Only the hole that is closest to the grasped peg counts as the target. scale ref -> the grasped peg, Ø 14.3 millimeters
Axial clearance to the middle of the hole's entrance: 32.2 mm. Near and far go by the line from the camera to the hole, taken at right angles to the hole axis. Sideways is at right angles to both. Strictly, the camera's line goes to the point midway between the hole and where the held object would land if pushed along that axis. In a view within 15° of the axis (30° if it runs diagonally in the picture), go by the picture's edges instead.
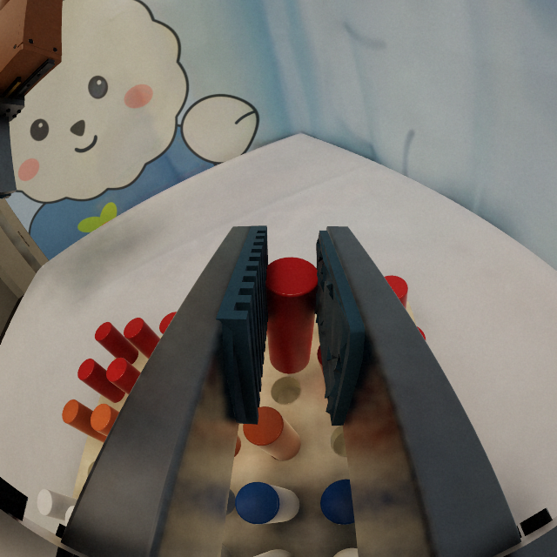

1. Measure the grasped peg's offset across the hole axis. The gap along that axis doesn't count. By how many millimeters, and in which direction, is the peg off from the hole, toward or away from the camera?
6 mm toward the camera
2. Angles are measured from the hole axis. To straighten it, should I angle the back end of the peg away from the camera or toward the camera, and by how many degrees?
Away from the camera, 7 degrees
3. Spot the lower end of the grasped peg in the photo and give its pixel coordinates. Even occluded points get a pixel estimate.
(289, 356)
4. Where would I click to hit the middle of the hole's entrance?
(285, 389)
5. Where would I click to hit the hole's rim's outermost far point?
(279, 378)
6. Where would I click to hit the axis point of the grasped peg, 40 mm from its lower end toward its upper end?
(290, 275)
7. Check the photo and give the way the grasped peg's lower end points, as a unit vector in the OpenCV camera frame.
[0.02, 0.72, 0.69]
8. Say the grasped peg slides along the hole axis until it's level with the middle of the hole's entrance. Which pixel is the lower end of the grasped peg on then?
(306, 391)
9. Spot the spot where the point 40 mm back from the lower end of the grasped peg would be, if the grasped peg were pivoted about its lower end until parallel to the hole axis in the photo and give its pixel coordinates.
(251, 278)
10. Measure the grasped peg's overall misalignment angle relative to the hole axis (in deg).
14°
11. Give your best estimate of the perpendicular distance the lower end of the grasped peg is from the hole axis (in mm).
10 mm
